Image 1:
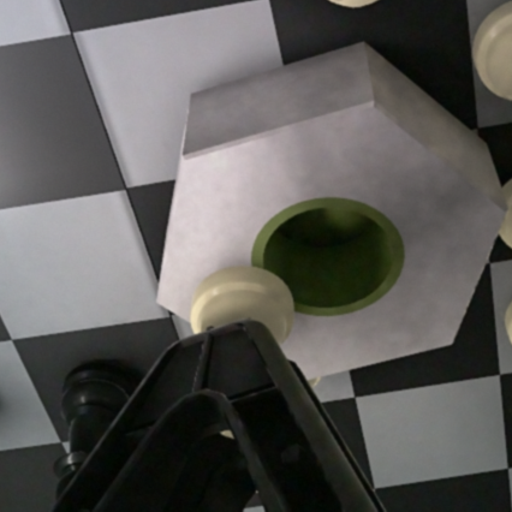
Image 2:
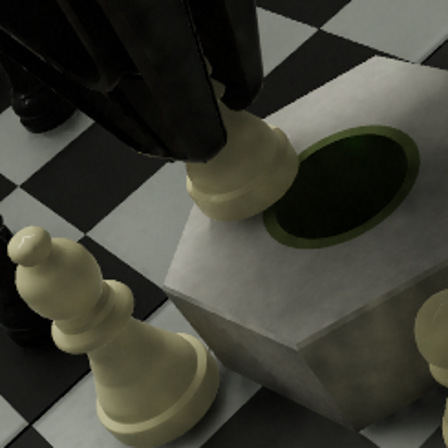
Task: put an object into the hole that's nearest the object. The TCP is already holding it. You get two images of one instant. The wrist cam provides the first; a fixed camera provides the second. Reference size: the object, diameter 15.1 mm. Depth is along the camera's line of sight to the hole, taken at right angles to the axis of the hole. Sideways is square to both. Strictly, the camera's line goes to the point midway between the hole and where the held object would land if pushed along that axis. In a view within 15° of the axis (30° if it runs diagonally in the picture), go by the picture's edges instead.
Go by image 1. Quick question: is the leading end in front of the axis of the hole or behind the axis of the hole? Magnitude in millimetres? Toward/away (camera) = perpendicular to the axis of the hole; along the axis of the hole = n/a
behind, 8 mm
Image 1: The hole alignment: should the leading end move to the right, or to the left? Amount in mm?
right, 13 mm
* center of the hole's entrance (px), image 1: (328, 259)
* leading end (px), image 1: (242, 303)
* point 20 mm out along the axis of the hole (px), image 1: (335, 360)
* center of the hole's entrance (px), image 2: (340, 184)
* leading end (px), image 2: (249, 182)
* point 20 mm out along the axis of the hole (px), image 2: (268, 64)
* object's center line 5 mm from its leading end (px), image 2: (231, 155)
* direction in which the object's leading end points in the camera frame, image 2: [0.34, 0.62, 0.71]
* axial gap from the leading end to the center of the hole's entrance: 0 mm
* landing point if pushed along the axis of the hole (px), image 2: (249, 182)
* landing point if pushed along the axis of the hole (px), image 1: (242, 303)
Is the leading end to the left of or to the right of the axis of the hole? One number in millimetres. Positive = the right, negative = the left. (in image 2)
-10
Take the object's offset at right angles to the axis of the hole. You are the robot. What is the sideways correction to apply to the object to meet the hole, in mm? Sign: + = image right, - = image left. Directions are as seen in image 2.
+10 mm
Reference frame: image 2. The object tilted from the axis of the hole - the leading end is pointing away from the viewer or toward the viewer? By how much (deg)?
0 deg
